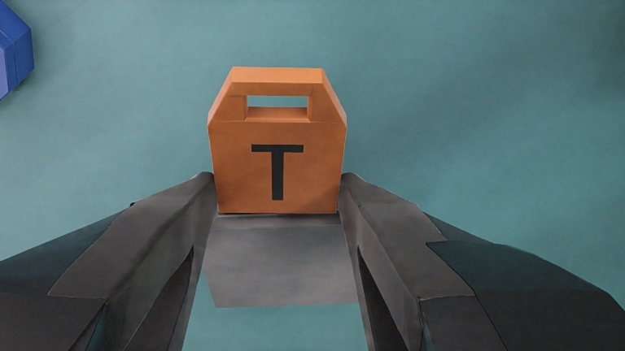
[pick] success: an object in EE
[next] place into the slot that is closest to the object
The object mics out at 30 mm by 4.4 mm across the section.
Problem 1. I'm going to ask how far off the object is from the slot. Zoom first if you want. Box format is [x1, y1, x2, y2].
[170, 0, 440, 270]
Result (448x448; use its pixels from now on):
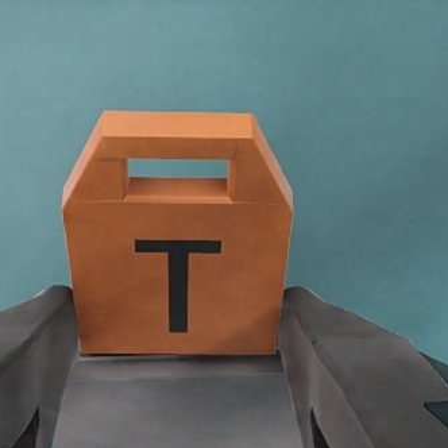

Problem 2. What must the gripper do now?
Swing the object's back end 4° left, pivoting on its leading end. Shift the object 2.4 mm farther from the camera. Then guide it straight in.

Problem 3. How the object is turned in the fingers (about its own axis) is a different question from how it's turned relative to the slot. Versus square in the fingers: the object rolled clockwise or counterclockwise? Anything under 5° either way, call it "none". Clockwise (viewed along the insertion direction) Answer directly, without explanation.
none

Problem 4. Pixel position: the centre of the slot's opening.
(179, 338)

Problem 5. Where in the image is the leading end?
(178, 343)

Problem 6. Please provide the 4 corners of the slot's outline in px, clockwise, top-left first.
(82, 327), (277, 320), (279, 350), (79, 357)

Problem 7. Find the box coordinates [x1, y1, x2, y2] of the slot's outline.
[79, 320, 279, 357]

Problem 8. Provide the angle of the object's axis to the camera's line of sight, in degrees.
33

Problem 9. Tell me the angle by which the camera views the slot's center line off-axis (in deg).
35

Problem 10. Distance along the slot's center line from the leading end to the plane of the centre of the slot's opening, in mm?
2.3 mm

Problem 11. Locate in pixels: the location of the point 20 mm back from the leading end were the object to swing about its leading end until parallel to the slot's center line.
(168, 263)

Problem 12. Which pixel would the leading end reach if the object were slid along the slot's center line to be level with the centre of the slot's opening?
(179, 351)

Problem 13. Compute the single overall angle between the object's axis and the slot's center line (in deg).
4
